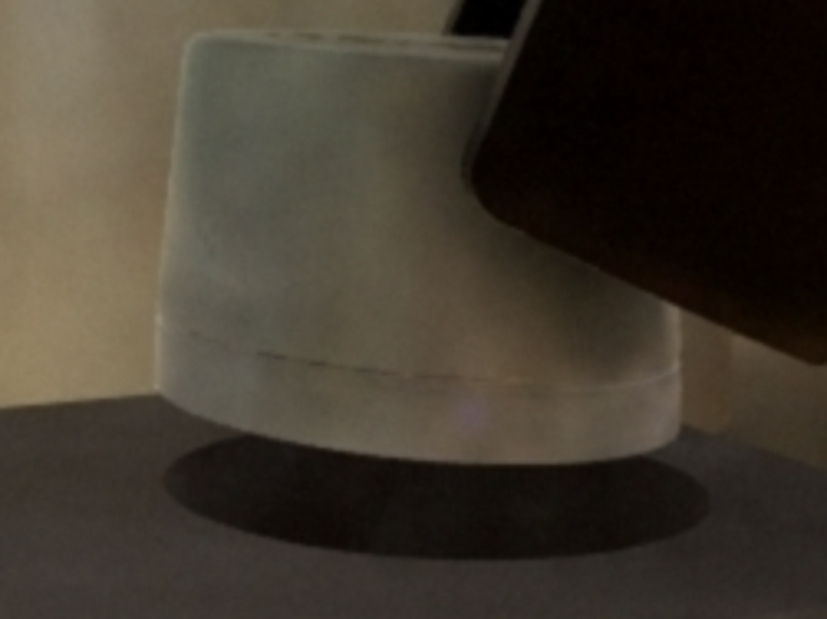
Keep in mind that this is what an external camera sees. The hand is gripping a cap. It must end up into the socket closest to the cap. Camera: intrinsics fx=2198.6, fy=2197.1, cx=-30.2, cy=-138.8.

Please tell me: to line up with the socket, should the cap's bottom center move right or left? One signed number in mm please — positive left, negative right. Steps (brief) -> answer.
Bottom at (411, 397), socket at (431, 483)
Gap along the axis ≈ 5.2 mm
Pushed straight in, it lands at (412, 482)
Its miss has a component of 18.3 px left
Scale that way ≈ 16.65 px/mm
Offset = 18.3 / 16.65 = 1.1 mm
Answer: -1.1
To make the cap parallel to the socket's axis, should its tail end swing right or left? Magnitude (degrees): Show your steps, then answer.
Bottom at (411, 397)
20 mm back along its center line: (424, 71)
If it were straight, that would be at (404, 71)
The difference has a component of 19.5 px right
At about 16.53 px/mm, that's 19.5 / 16.53 = 1.2 mm
Its tail end leans asin(1.2 / 20) = 3° that way, so its bottom points left
Answer: 3° left
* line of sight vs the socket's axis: 76°
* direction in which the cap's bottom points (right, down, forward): [-0.04, 1.00, -0.02]
